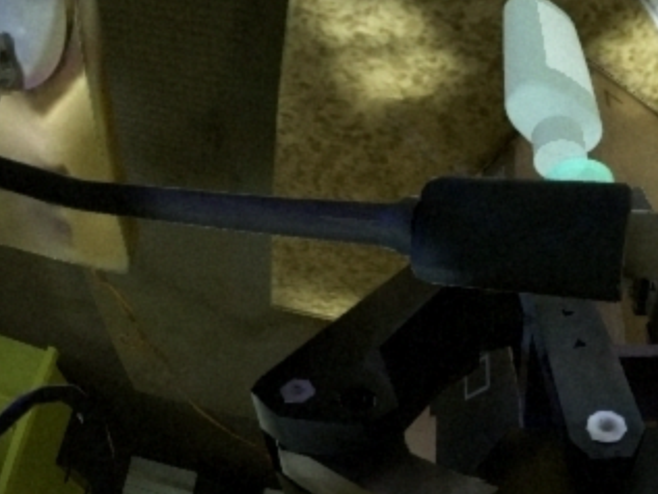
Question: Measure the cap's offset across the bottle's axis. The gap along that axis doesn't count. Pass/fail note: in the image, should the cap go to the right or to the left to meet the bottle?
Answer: To the left
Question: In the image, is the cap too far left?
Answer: No
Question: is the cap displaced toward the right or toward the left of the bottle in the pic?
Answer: toward the right
